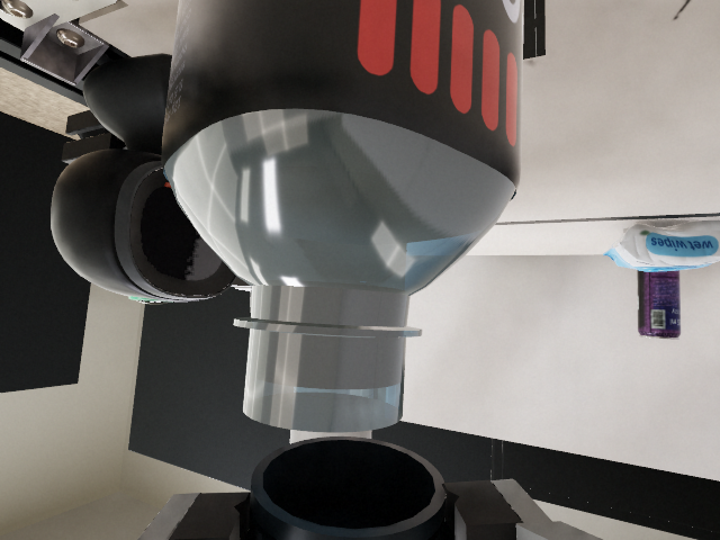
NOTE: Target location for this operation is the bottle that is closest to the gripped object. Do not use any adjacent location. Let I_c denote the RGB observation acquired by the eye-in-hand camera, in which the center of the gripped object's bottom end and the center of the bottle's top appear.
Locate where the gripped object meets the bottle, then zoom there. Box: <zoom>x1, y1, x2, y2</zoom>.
<zoom>160, 200, 500, 540</zoom>
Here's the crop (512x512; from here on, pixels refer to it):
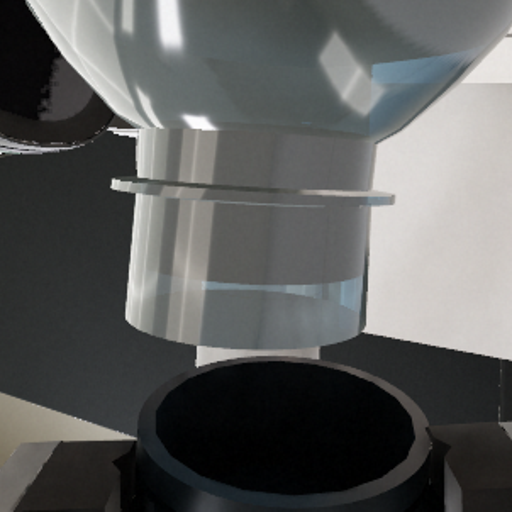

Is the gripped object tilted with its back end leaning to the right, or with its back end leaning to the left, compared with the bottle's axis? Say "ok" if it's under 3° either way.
ok

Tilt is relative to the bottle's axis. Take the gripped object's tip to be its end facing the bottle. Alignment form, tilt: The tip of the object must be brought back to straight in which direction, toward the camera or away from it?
The tip must be brought back 6° away from the camera.

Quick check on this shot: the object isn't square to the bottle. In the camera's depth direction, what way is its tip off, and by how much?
Toward the camera, 6°

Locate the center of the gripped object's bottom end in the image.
(285, 413)

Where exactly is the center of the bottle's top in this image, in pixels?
(247, 314)

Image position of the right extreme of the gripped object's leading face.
(427, 419)

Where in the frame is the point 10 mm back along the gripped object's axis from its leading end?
(281, 486)

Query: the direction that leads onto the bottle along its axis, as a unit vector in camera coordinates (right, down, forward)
[0.06, -0.99, 0.10]

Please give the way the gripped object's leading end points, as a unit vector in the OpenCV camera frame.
[0.06, -1.00, 0.00]

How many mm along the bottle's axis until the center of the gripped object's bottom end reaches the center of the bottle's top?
12.9 mm

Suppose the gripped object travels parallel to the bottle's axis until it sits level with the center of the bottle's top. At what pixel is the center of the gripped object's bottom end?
(291, 316)

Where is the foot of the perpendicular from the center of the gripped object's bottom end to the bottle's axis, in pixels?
(240, 411)
